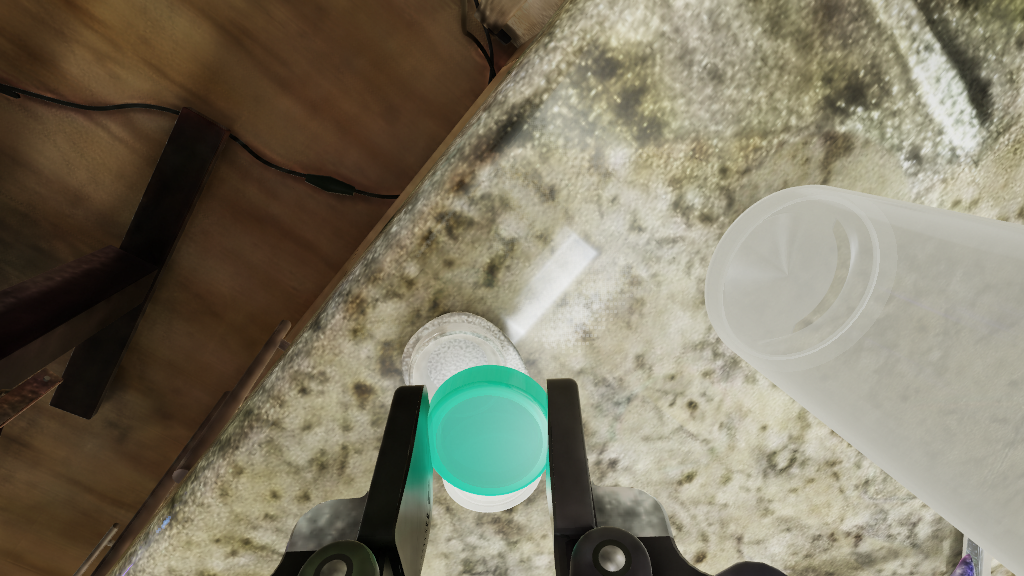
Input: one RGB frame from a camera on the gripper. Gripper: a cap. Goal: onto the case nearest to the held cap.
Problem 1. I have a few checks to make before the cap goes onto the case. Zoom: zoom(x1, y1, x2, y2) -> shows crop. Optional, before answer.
zoom(400, 260, 690, 550)
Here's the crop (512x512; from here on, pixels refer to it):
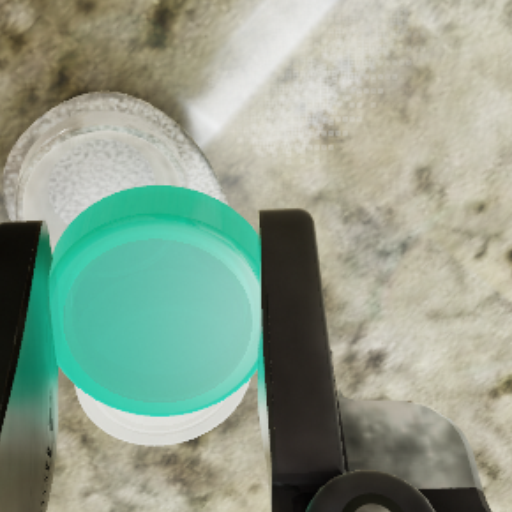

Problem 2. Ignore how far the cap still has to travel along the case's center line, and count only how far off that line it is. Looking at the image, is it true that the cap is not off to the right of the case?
No

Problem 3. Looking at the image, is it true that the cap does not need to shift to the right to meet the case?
Yes

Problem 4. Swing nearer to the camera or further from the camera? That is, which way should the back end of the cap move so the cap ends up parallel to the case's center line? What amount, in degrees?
Further, 3°

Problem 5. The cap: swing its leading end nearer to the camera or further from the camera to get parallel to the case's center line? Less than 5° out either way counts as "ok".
ok

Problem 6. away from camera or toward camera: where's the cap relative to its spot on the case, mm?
away from camera, 2 mm

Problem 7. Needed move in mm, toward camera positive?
2 mm

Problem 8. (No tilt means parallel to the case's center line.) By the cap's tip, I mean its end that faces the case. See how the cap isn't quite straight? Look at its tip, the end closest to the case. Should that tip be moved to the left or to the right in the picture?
Left
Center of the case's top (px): (104, 204)
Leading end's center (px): (160, 286)
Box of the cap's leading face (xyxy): [48, 184, 273, 382]
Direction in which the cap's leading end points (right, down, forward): [0.01, -0.30, 0.96]

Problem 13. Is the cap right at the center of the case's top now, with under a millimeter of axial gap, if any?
No
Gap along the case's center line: 22 mm
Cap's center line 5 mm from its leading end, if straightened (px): (164, 308)
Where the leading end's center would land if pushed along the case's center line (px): (145, 207)
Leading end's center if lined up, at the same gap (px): (112, 284)
